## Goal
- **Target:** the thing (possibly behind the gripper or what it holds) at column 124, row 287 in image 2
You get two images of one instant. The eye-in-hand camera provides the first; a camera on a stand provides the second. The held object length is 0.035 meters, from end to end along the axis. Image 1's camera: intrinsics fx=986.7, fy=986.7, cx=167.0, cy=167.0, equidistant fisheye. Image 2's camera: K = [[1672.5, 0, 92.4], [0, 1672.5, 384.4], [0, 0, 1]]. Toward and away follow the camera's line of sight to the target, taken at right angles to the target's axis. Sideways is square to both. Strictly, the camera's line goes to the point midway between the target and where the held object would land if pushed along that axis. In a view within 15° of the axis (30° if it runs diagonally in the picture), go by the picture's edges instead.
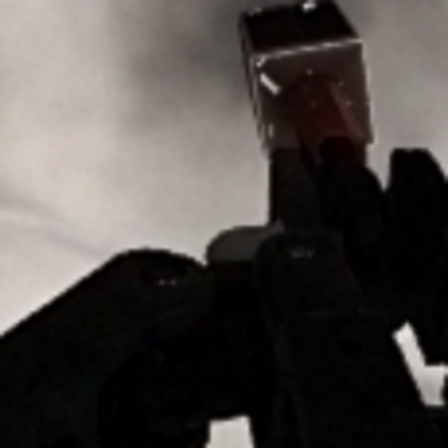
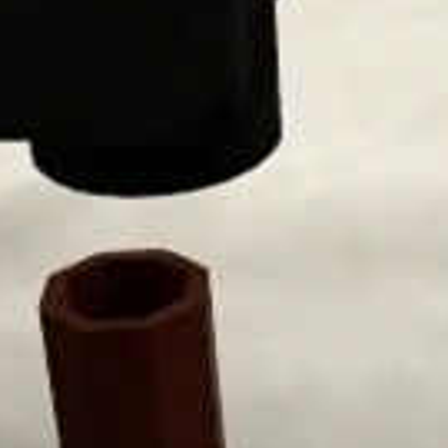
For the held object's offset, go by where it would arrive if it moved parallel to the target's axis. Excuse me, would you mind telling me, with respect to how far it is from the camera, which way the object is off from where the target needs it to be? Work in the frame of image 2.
Too near the camera

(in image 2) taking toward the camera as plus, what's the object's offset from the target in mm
+2 mm

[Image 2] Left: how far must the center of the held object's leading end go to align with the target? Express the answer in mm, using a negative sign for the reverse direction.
+3

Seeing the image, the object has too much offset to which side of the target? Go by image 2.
The right
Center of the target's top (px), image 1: (337, 158)
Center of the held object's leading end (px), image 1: (339, 200)
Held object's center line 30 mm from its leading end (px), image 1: (366, 281)
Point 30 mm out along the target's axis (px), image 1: (364, 225)
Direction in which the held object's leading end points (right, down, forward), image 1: [0.01, -0.39, 0.92]
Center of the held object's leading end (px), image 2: (156, 144)
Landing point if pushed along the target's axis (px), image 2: (172, 296)
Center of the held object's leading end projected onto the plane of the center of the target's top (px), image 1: (330, 176)
